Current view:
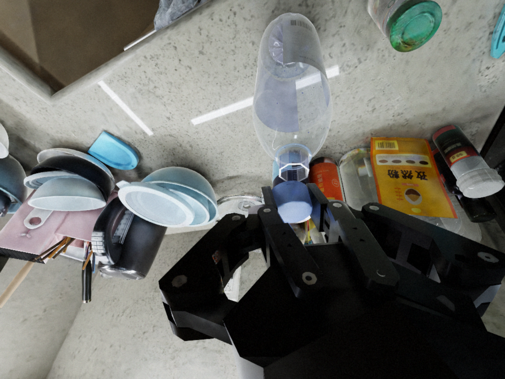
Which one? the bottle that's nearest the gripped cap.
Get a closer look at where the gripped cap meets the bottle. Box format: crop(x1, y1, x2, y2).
crop(260, 140, 360, 240)
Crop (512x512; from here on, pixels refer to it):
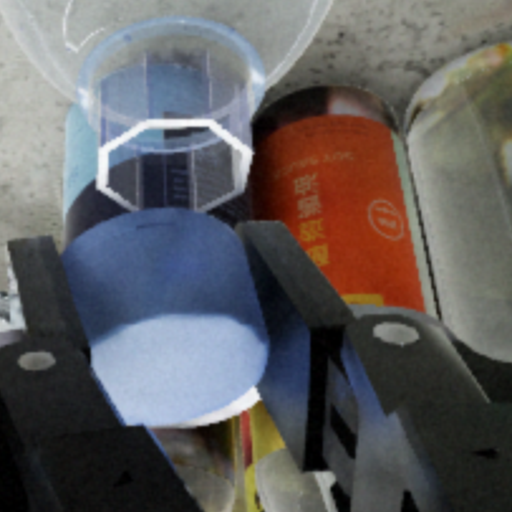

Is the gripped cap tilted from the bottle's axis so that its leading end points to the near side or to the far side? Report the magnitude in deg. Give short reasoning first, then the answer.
Leading end at (147, 274)
10 mm back along its center line: (158, 325)
If it were straight, that would be at (148, 329)
The difference has a component of 2.4 px to the near side
At about 3.6 px/mm, that's 2.4 / 3.6 = 0.7 mm
Its tail end leans asin(0.7 / 10) = 4° that way, so its leading end points to the far side
Answer: 4° to the far side

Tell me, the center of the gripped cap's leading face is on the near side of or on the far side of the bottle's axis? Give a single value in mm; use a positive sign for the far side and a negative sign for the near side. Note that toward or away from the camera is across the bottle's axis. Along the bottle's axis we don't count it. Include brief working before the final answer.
Leading end at (147, 274), bottle at (172, 170)
Gap along the axis ≈ 13.9 mm
Pushed straight on, it lands at (145, 203)
Its miss has a component of 31.6 px to the far side
Scale that way ≈ 4.02 px/mm
Offset = 31.6 / 4.02 = 7.9 mm
Answer: 7.9

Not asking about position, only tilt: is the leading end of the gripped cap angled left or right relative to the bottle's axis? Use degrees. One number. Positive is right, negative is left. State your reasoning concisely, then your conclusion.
Leading end at (147, 274)
10 mm back along its center line: (158, 325)
If it were straight, that would be at (148, 329)
The difference has a component of 10.1 px right
At about 6.81 px/mm, that's 10.1 / 6.81 = 1.5 mm
Its tail end leans asin(1.5 / 10) = 9° that way, so its leading end points left
Answer: -9

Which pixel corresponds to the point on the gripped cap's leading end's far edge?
(151, 331)

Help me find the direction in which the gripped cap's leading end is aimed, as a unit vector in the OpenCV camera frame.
[-0.06, -0.76, 0.65]

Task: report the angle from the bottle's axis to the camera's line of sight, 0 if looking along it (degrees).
50
